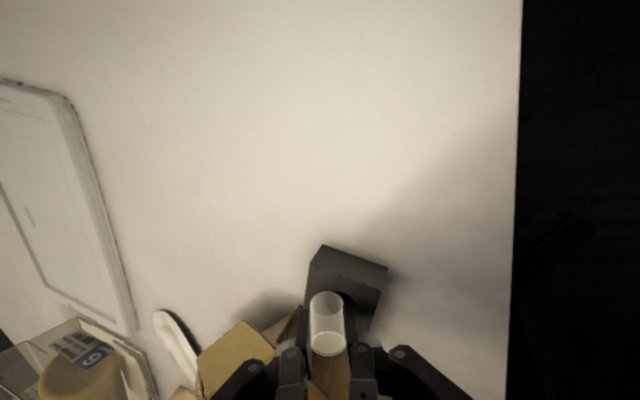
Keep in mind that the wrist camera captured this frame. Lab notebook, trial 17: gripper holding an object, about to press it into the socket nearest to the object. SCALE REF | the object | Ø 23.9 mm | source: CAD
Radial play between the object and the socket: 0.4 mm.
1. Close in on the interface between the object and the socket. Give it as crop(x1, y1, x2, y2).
crop(270, 260, 370, 360)
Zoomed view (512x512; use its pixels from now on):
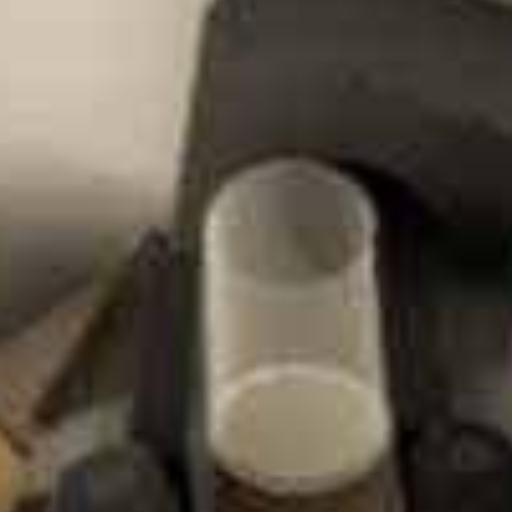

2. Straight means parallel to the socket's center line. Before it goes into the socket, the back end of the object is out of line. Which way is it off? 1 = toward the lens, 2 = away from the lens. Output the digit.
1

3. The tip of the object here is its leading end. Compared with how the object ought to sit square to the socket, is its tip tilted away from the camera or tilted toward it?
Away from the camera

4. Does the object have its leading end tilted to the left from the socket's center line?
Yes
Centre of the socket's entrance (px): (360, 230)
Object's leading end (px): (290, 227)
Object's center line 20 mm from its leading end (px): (295, 343)
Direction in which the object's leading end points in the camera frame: [-0.01, -0.41, 0.91]
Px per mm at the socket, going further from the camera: 4.9
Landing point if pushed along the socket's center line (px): (302, 203)
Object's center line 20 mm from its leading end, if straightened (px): (236, 337)
